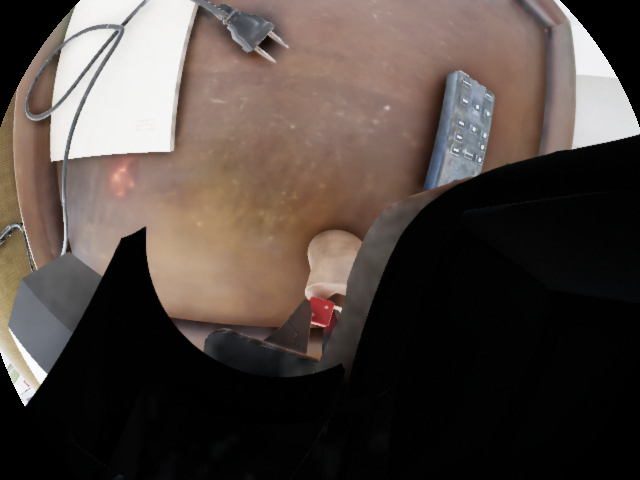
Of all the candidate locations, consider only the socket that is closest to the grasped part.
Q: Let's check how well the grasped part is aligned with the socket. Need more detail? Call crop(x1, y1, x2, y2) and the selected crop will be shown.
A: crop(250, 240, 400, 390)
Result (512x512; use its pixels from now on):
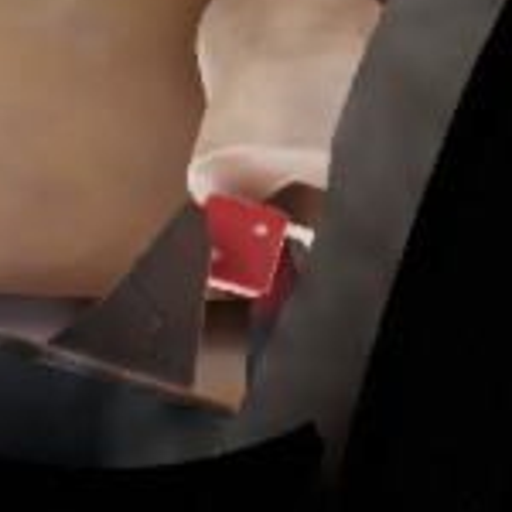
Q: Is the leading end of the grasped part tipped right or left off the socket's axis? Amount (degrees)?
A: Right, 3°
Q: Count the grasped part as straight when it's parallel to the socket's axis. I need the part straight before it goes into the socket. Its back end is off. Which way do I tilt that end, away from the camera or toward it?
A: Toward the camera.
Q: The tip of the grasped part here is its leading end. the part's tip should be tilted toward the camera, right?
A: no
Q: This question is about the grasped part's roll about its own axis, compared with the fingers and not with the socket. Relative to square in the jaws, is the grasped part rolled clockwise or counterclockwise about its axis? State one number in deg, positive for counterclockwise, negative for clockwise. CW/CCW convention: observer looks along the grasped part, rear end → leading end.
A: 11
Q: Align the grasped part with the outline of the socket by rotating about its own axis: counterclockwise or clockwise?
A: Clockwise
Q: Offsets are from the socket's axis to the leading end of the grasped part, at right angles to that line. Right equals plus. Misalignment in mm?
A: -12.8 mm
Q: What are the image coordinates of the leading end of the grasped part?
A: (245, 206)
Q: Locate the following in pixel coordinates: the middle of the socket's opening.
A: (321, 213)
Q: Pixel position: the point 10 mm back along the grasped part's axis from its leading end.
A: (228, 262)
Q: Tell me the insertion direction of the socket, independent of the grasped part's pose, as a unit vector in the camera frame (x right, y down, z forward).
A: [0.23, -0.79, 0.57]
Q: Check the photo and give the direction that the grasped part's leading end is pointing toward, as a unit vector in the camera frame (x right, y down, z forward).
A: [0.27, -0.88, 0.40]
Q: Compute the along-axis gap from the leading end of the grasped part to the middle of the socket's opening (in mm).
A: 1.7 mm
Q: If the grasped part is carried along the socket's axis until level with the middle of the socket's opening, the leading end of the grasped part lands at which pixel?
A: (247, 197)
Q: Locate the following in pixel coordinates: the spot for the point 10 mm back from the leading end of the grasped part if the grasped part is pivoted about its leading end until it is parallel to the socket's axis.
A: (231, 261)
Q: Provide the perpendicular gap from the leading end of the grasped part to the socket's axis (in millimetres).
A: 12.8 mm
